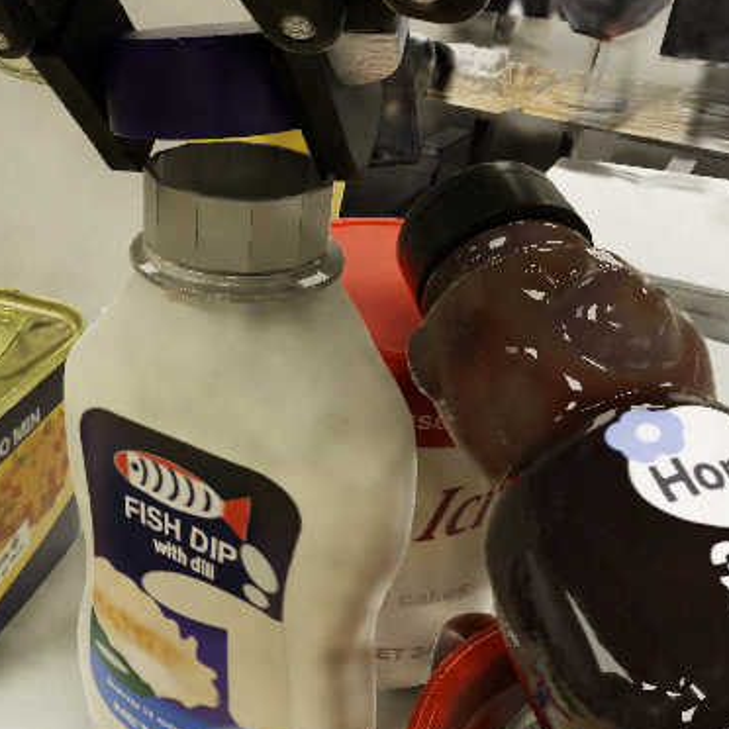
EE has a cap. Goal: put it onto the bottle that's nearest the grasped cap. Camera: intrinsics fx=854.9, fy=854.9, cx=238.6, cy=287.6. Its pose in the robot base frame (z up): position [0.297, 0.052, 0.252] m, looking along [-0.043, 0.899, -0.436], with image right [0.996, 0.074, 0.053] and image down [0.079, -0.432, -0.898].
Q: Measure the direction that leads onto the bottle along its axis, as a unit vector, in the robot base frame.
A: [0.00, 0.00, -1.00]
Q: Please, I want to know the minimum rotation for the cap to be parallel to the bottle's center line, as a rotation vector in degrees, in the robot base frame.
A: [5, 6, 0]
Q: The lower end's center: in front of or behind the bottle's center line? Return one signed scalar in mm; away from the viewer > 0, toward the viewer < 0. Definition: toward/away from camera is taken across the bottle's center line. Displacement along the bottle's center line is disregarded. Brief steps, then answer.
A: Lower end at (220, 122), bottle at (241, 167)
Gap along the axis ≈ 6.2 mm
Pushed straight on, it lands at (219, 154)
Its miss has a component of 11.9 px away from the viewer
Scale that way ≈ 1.63 px/mm
Offset = 11.9 / 1.63 = 7.3 mm
So: 7.3
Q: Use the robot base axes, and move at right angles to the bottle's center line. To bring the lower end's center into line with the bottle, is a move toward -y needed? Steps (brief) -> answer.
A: Move to the right ≈ 4.3 mm, along [1.00, 0.07, 0.00]
Move away from the viewer ≈ -7.3 mm, along [-0.07, 1.00, 0.00]
y: 4.3 × 0.07 + -7.3 × 1.0 = -7.0 mm
So: yes
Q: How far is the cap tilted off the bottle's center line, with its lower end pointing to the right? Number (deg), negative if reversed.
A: 6
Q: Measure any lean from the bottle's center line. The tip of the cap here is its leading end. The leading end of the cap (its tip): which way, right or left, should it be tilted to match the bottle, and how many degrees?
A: Left, 6°
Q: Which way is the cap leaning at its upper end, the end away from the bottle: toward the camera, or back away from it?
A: Back away from it
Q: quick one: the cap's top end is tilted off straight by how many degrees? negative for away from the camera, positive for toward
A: -6°
